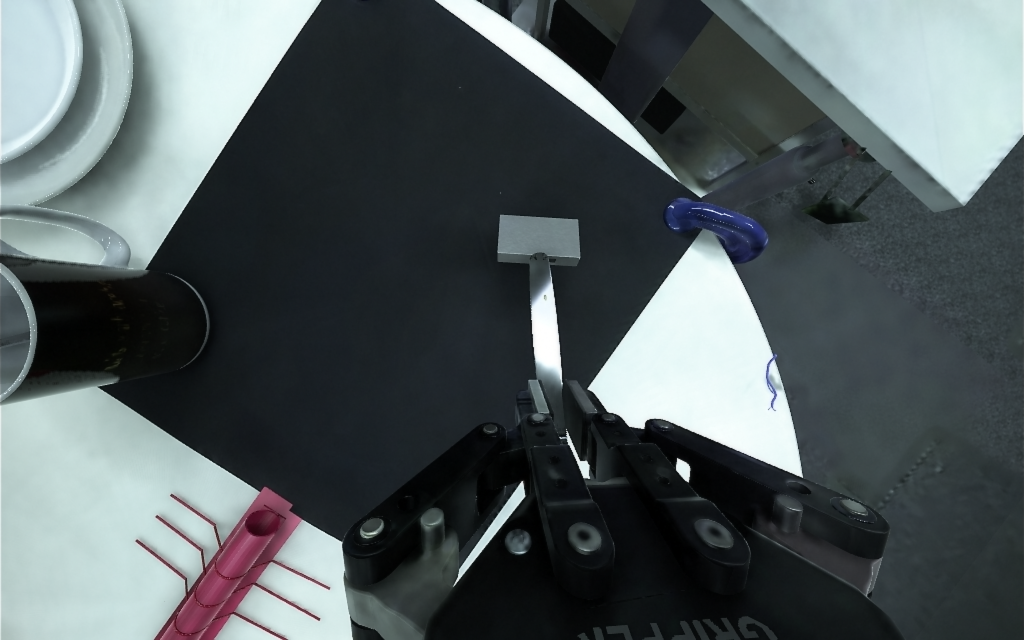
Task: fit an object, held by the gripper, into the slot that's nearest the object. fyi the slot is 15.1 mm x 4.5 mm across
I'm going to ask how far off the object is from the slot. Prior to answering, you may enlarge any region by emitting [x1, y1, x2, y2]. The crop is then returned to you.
[470, 210, 570, 310]
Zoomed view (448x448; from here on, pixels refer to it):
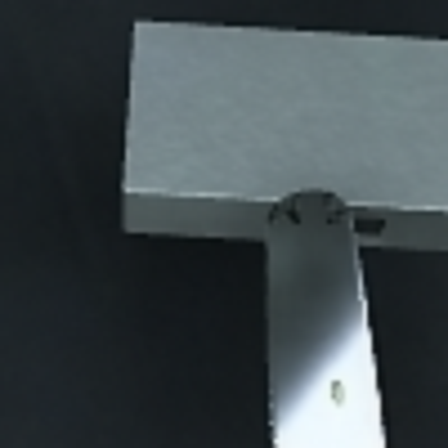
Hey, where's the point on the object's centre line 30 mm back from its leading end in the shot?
(323, 374)
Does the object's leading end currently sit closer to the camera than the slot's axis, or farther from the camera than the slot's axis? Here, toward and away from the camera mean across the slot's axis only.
Closer
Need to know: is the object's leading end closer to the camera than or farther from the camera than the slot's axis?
Closer
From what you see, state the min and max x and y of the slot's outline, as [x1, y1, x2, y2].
[283, 213, 385, 236]
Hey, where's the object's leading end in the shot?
(306, 197)
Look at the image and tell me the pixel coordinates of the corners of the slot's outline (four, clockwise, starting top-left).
(287, 213), (385, 219), (380, 236), (283, 230)
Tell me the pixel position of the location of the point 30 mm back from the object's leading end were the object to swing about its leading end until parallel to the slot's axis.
(306, 377)
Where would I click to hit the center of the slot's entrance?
(334, 224)
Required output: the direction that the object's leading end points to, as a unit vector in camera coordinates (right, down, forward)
[-0.04, -0.90, 0.43]
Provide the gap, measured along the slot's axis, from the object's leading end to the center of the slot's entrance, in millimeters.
2 mm
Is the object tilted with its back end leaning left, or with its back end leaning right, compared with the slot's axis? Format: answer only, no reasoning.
Right
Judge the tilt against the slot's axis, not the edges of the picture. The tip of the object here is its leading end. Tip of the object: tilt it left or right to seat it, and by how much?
Right by 5°
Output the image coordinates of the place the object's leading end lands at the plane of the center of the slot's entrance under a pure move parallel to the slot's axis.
(306, 185)
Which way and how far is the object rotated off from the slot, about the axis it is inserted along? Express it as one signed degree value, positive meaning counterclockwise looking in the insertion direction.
+12°
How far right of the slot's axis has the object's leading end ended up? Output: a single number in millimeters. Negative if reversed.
-4
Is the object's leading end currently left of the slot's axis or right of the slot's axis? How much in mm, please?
Left, 4 mm
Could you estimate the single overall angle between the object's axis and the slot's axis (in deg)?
5°
